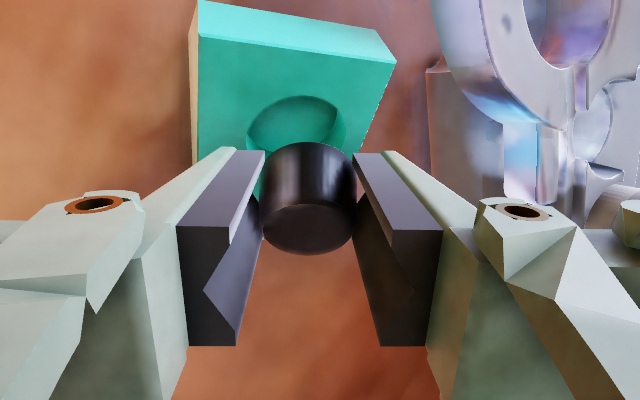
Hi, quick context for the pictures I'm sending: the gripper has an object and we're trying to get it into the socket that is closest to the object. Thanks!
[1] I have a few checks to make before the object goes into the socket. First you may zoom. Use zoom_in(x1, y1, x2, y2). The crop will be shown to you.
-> zoom_in(180, 20, 420, 260)
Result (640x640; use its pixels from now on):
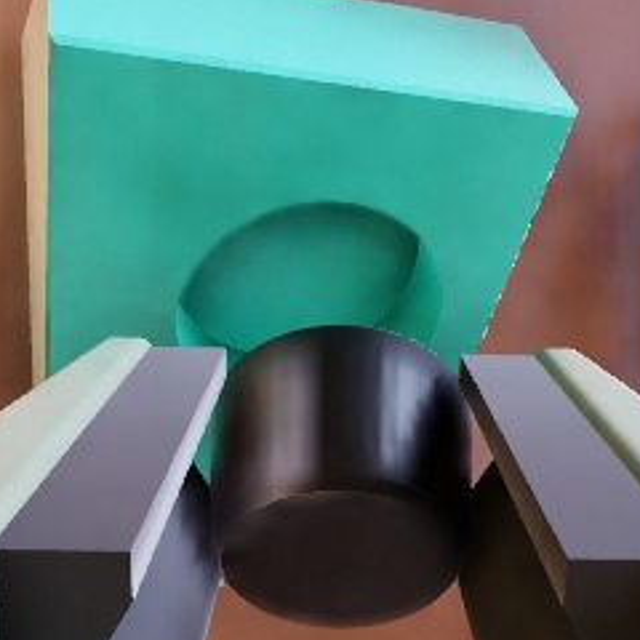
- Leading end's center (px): (341, 422)
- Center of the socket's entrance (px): (312, 318)
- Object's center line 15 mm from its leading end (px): (340, 529)
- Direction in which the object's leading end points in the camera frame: [-0.02, -0.76, 0.65]
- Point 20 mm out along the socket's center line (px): (346, 438)
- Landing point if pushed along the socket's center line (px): (316, 331)
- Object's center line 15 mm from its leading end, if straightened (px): (371, 526)
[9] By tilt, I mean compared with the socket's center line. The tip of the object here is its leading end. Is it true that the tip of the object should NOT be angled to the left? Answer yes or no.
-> no
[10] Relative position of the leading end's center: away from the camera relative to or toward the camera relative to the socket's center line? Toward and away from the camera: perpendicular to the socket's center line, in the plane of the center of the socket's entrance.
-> Away
